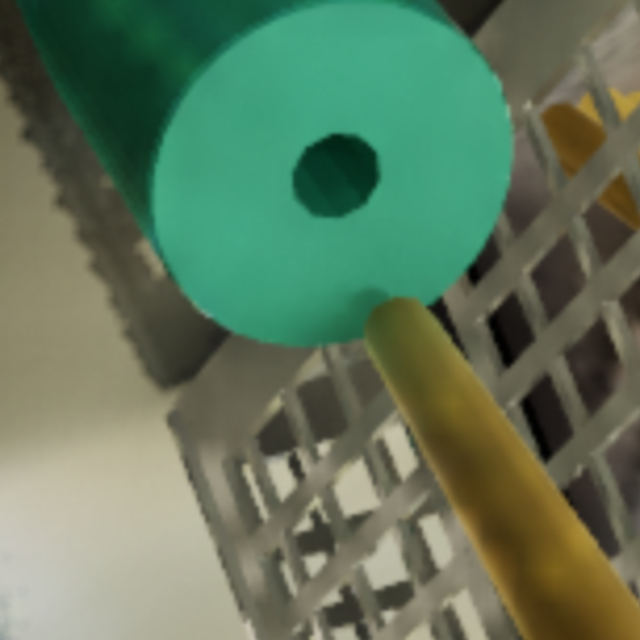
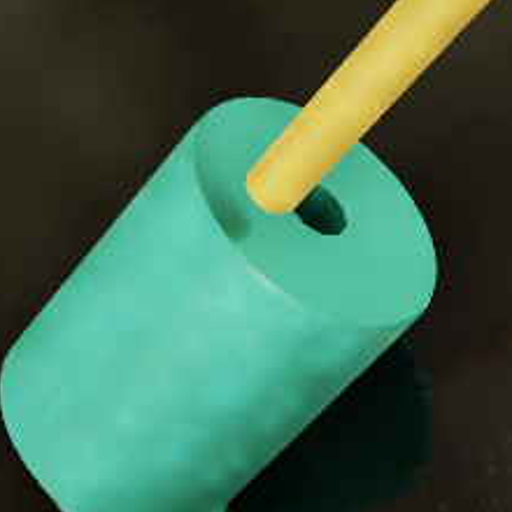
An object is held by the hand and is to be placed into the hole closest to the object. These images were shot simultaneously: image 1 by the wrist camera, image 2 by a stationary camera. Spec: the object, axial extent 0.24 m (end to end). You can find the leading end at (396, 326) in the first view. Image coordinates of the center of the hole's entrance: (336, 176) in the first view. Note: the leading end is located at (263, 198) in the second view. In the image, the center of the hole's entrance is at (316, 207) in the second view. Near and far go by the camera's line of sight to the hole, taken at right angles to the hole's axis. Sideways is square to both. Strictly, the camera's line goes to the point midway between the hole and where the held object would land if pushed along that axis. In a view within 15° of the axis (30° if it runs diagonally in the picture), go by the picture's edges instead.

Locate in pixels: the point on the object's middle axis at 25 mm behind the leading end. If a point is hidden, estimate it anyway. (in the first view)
(471, 447)
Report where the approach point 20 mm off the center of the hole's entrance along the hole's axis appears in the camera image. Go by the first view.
(428, 300)
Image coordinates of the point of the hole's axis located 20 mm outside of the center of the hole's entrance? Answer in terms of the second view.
(460, 51)
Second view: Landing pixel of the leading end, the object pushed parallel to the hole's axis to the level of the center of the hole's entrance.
(238, 226)
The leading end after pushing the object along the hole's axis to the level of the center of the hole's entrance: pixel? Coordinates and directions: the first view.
(380, 303)
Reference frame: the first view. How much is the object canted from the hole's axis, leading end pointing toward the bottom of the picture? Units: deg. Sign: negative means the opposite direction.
9
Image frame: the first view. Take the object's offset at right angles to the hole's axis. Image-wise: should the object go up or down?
Up
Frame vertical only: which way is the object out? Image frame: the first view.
Toward the bottom
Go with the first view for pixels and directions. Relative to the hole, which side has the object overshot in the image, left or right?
Right
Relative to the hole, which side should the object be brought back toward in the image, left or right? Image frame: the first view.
Left
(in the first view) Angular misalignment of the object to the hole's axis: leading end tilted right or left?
Right
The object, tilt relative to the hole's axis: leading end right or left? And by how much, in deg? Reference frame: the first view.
6 degrees right
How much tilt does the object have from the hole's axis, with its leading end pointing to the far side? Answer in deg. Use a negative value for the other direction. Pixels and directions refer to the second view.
-11
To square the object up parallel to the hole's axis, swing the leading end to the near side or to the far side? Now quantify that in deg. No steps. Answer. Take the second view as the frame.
11 degrees to the far side
